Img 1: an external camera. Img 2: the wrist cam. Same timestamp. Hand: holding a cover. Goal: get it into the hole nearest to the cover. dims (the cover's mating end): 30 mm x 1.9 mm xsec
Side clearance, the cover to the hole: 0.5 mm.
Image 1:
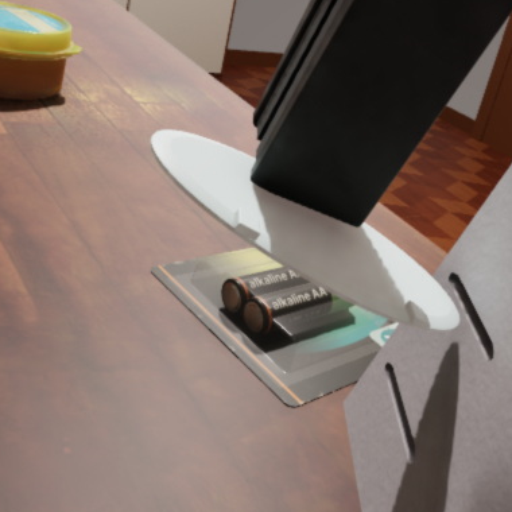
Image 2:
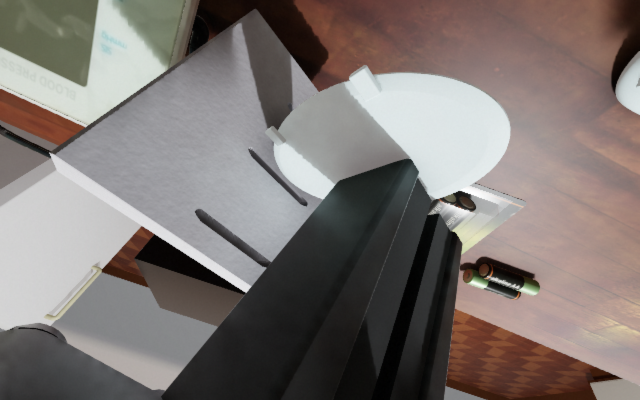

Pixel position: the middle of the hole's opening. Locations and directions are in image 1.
[470, 311]
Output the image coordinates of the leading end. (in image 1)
[456, 310]
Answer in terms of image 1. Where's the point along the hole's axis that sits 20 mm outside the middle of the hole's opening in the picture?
[389, 274]
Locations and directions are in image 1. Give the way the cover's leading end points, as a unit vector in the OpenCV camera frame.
[0.76, 0.48, 0.44]
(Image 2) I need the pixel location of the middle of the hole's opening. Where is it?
[279, 179]
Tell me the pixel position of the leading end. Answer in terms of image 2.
[288, 178]
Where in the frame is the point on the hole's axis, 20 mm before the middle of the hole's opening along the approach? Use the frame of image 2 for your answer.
[314, 167]
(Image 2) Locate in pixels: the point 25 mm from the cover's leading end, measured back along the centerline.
[331, 166]
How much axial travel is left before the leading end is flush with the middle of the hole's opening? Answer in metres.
0.0018 m
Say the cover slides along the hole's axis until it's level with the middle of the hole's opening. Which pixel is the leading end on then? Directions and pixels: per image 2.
[285, 179]
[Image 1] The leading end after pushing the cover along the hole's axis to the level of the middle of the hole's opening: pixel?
[463, 313]
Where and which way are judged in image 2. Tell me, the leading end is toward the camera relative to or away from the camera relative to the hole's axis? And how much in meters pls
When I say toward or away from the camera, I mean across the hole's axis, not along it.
Away, 0.0024 m
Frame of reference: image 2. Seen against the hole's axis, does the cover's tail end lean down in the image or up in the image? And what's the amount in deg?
Down, 1.2°
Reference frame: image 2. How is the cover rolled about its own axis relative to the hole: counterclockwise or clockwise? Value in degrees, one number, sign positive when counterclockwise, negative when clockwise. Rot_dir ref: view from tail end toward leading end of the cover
-0.6
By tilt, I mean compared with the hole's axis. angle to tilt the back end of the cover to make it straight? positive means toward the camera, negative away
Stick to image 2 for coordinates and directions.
-5.2°
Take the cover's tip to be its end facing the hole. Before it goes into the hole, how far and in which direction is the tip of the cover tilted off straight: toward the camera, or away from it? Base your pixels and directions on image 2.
5.2° away from the camera
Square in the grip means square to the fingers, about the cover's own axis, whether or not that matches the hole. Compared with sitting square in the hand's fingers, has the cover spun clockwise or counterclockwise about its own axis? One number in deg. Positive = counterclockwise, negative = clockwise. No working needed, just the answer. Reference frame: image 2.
+5.6
